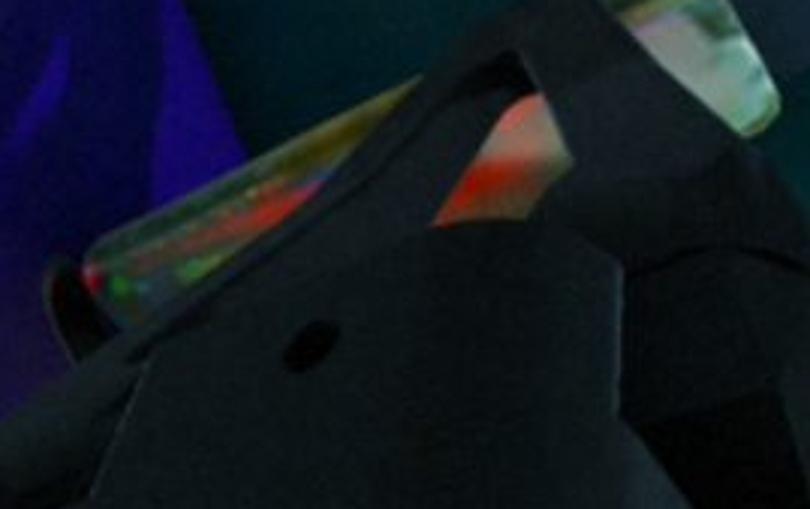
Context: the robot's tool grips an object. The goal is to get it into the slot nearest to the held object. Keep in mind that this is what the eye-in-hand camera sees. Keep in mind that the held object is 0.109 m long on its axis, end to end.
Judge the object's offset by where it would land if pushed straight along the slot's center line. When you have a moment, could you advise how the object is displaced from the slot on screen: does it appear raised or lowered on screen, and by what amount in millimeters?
Raised, 2.7 mm
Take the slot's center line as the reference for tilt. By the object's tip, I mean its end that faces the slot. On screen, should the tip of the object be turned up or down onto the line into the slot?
up
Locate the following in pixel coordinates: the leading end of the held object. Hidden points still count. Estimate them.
[137, 327]
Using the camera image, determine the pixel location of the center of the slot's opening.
[97, 358]
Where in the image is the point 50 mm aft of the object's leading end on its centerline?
[522, 137]
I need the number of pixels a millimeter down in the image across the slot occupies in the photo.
9.2
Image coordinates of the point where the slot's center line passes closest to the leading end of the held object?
[138, 352]
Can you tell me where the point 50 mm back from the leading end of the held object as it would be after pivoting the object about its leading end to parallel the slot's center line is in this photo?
[563, 272]
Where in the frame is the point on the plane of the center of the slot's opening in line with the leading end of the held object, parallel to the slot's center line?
[96, 333]
